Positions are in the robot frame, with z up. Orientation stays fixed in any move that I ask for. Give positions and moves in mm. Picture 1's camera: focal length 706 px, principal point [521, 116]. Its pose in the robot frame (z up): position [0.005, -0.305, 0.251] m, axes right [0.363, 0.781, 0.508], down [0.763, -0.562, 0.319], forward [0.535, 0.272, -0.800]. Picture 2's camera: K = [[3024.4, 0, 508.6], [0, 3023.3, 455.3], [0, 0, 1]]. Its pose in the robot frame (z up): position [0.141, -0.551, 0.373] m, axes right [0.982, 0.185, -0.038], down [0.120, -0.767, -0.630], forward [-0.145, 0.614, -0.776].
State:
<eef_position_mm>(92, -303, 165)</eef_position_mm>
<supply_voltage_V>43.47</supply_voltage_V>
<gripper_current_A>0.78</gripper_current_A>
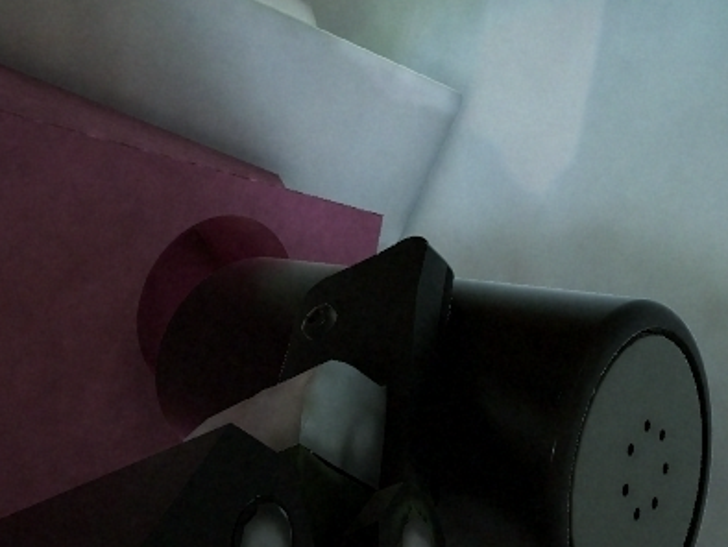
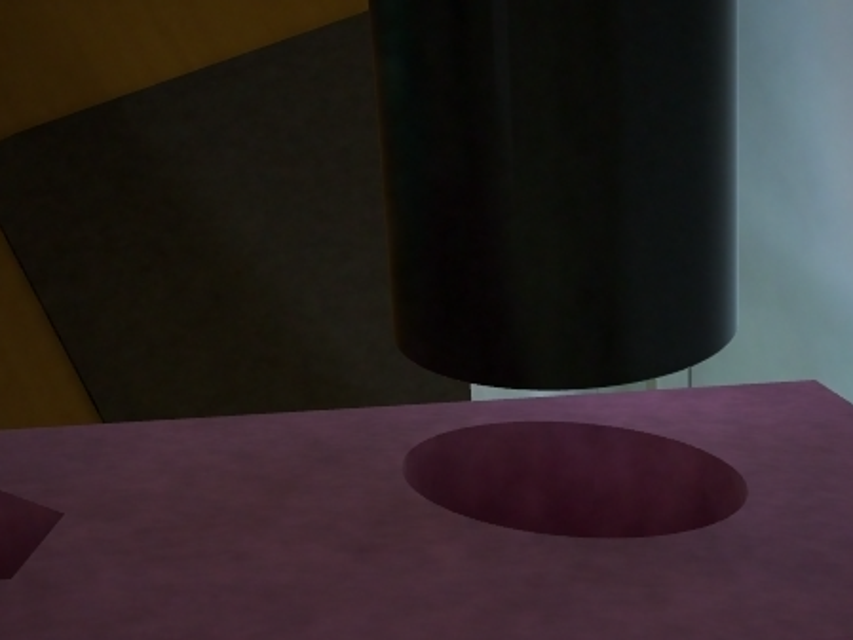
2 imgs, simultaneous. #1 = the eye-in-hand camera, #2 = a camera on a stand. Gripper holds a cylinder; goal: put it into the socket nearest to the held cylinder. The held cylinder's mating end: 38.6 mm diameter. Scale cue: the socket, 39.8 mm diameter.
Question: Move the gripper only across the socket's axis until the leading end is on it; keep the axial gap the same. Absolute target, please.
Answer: (93, -295, 160)
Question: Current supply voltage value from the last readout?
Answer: 43.47 V
